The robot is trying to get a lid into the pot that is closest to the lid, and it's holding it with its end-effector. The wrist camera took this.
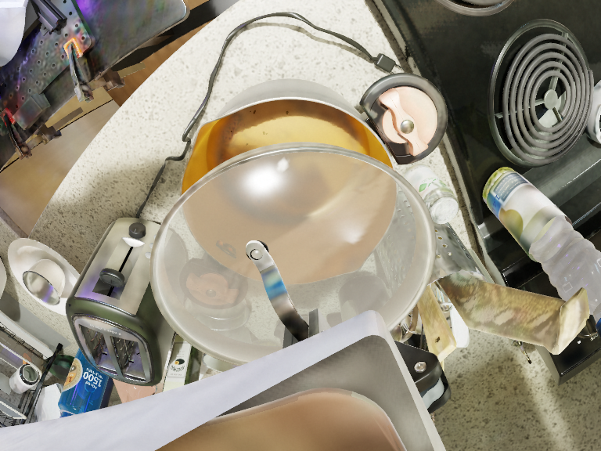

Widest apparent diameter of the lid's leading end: 254 px
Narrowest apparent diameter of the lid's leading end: 200 px
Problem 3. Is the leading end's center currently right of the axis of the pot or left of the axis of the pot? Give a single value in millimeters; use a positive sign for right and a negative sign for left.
1.4
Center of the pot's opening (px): (290, 208)
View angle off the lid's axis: 42°
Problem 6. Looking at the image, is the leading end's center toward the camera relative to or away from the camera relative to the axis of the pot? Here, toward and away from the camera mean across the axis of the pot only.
Away
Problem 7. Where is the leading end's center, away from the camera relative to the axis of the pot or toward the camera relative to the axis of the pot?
Away
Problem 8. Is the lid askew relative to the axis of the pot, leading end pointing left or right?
Left
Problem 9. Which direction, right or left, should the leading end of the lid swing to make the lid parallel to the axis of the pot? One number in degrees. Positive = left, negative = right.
-6
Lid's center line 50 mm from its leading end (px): (305, 315)
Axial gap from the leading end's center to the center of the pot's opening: 75.4 mm
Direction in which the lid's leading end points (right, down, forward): [-0.15, -0.54, 0.83]
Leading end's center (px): (295, 269)
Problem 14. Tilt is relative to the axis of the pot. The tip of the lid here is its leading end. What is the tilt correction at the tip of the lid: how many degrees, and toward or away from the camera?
3° toward the camera
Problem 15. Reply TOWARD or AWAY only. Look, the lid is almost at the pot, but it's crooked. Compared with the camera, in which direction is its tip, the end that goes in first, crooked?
AWAY
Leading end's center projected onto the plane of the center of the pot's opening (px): (292, 218)
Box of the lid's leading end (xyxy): [163, 141, 416, 345]
